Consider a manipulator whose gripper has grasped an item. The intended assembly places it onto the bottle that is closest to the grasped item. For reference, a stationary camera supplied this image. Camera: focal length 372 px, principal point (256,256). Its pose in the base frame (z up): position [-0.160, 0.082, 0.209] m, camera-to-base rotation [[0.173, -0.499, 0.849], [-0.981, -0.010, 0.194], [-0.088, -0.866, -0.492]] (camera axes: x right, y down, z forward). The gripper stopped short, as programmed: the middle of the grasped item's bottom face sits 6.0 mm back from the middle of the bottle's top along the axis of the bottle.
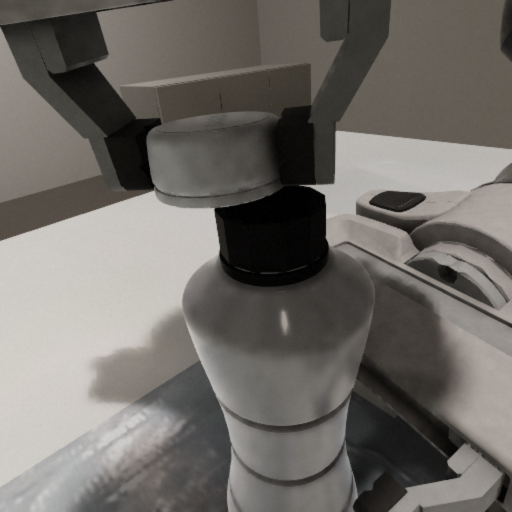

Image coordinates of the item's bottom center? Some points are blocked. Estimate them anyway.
(222,185)

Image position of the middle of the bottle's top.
(270,202)

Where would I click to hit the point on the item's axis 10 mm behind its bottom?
(217,152)

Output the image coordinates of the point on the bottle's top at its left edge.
(214,208)

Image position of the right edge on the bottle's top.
(325,196)

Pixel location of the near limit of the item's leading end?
(220,208)

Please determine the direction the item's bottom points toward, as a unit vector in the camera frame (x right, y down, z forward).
[0.10, 0.88, 0.46]

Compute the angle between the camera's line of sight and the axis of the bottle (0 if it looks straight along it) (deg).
69 deg

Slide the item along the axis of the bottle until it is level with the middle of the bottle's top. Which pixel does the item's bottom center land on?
(225,203)

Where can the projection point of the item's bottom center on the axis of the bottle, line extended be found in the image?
(268,183)

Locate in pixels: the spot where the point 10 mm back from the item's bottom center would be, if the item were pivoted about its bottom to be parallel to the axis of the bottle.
(218,152)

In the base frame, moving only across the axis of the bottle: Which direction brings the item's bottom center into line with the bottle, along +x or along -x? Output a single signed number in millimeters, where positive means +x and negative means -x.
0.6

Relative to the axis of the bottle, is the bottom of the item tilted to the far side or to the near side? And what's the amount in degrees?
near side, 2 deg

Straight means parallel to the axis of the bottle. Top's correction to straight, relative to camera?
2° toward the camera.

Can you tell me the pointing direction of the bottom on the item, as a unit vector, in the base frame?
[-0.03, -0.02, -1.00]

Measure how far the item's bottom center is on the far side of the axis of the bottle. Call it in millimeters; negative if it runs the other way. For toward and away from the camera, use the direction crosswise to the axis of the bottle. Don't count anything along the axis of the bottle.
2.7

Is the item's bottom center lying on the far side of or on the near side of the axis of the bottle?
far side

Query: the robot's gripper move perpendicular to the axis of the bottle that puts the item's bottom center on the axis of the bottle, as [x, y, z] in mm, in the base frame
[0.6, -14.2, 0.0]

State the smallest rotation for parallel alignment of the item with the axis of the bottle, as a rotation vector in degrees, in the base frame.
[1, -2, 0]

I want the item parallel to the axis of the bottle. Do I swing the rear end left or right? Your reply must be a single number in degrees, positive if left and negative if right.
-1

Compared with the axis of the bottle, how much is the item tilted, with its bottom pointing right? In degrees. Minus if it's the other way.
1
